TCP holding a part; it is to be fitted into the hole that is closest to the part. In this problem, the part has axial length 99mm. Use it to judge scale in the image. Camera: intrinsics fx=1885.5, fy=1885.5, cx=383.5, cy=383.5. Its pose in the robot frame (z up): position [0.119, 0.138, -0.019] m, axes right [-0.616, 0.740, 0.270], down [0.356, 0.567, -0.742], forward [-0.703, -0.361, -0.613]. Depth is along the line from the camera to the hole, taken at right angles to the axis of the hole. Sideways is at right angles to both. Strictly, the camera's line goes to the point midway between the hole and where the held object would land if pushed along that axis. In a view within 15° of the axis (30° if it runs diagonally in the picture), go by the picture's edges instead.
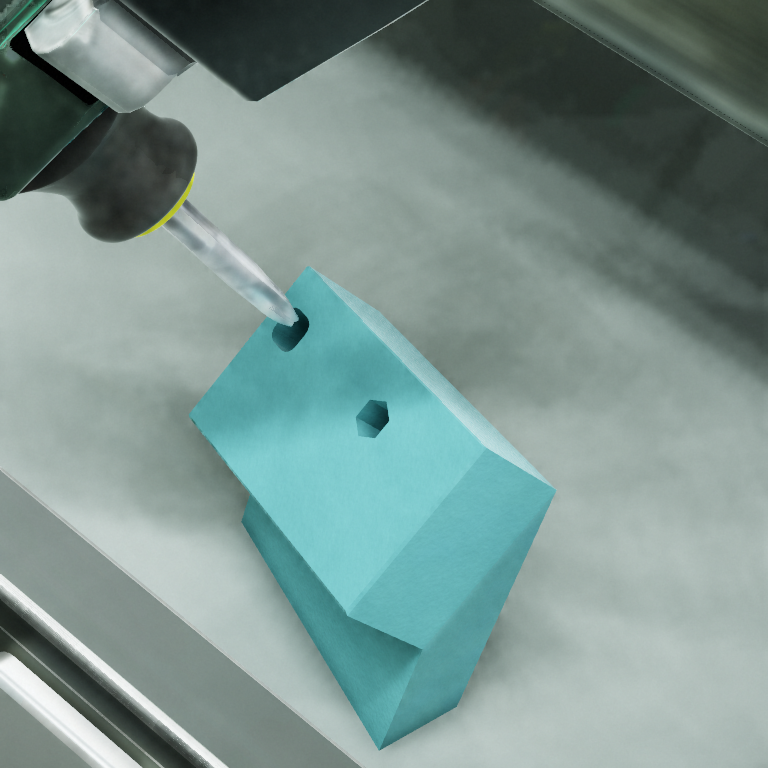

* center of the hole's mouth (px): x=290, y=329
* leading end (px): x=293, y=320
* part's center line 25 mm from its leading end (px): x=203, y=238
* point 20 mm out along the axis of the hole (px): x=218, y=286
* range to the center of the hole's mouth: 34.5 cm
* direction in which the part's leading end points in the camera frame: [0.58, 0.54, 0.61]
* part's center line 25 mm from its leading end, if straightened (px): x=199, y=263
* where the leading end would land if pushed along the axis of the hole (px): x=314, y=333

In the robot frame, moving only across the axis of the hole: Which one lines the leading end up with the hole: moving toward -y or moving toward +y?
-y

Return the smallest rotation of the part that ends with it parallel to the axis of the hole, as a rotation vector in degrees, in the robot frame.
[-2, 8, 9]

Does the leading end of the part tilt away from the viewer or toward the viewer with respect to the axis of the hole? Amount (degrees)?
7.6° toward

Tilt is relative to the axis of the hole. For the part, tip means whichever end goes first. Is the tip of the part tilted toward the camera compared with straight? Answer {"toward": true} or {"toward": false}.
{"toward": true}

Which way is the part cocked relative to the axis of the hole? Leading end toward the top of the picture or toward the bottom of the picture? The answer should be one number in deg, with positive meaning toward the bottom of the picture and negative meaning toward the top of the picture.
9.1

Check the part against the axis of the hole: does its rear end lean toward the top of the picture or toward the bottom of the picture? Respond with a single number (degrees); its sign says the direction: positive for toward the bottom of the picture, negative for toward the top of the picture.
-9.1

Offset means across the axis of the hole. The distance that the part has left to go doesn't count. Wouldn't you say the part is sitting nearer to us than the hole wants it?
Yes

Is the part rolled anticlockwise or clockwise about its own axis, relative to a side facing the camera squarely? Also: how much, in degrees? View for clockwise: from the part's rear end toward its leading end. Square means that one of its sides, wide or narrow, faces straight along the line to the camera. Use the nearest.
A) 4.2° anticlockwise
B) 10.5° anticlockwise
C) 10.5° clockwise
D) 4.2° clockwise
C
